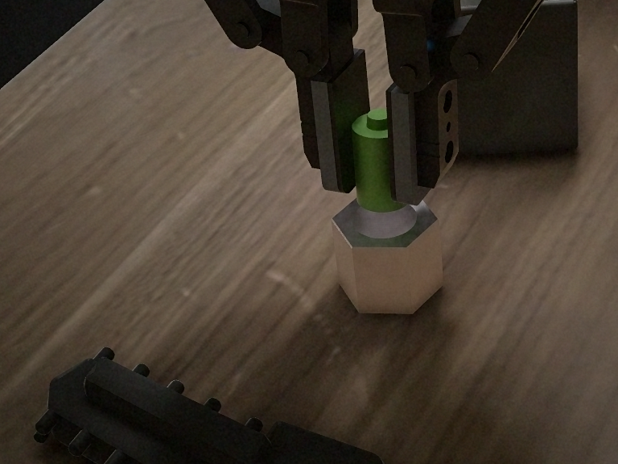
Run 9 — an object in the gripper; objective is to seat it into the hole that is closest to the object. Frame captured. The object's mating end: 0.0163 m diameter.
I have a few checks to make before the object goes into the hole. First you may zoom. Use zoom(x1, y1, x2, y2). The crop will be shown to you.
zoom(300, 100, 480, 280)
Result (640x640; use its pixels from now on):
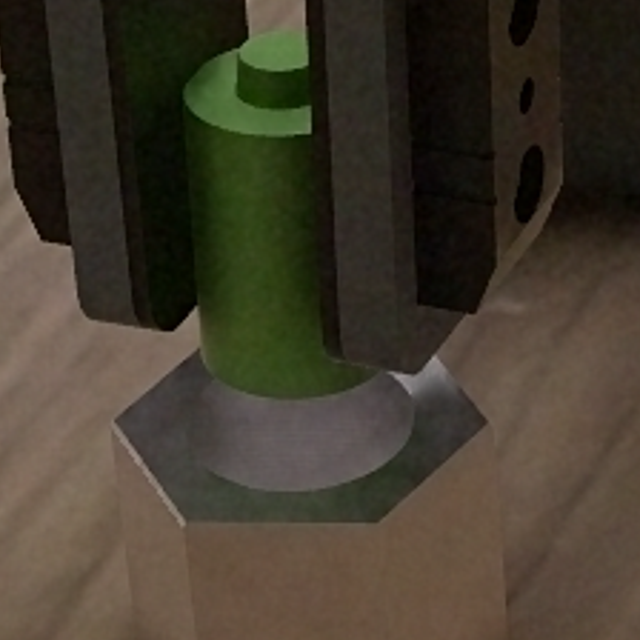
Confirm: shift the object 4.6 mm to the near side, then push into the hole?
Not yet. Tilt the object's rear end 5 deg to the near side, pivoting on its lower end. Then make that move, and guide it straight in.
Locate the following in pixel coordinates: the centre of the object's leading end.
(298, 350)
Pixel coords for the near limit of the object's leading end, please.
(303, 400)
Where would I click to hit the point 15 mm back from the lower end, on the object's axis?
(289, 191)
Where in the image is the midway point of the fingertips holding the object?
(287, 219)
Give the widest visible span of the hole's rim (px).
229
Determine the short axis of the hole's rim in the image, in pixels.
137
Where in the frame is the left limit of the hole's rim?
(185, 432)
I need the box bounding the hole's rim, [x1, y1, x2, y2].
[186, 352, 414, 491]
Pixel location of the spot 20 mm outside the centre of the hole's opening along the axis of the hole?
(280, 222)
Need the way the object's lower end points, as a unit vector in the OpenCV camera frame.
[0.07, 0.85, 0.52]
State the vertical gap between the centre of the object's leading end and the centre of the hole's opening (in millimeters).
3.9
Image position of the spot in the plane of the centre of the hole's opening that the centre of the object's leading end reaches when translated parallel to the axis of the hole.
(302, 388)
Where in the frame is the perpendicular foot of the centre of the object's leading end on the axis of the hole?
(296, 383)
